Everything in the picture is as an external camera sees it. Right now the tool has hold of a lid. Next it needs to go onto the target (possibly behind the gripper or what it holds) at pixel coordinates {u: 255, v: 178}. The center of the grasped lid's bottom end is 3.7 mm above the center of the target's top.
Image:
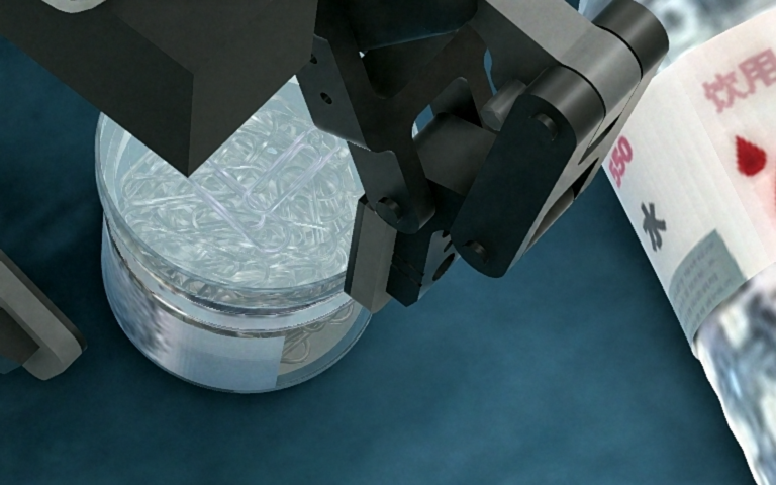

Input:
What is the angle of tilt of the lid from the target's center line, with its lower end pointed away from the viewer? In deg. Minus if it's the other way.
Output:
-6
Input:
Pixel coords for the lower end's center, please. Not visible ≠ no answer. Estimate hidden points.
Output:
[256, 170]
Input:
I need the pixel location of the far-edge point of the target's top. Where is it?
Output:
[275, 48]
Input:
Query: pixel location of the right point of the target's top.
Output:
[404, 201]
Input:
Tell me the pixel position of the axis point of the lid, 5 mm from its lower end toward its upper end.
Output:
[258, 155]
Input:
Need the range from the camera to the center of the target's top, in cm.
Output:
54.5 cm
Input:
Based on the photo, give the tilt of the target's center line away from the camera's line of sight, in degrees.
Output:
27 degrees
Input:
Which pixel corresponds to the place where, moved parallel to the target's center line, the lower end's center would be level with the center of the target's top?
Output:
[255, 178]
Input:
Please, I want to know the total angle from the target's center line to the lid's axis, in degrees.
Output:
6 degrees
